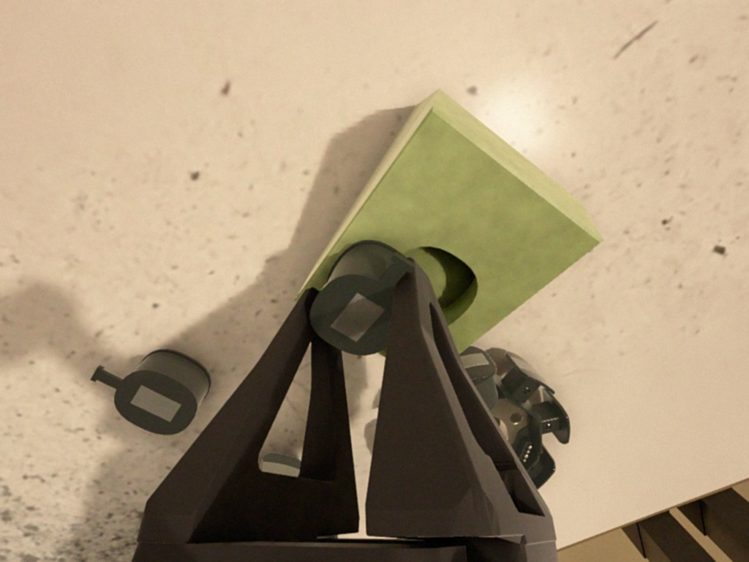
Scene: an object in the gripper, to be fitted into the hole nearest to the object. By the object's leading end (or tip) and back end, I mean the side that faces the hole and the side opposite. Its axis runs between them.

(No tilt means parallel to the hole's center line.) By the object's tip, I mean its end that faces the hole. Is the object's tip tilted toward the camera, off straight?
Yes.

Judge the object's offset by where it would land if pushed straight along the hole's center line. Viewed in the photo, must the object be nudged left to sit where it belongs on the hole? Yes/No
No

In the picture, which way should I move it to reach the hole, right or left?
right
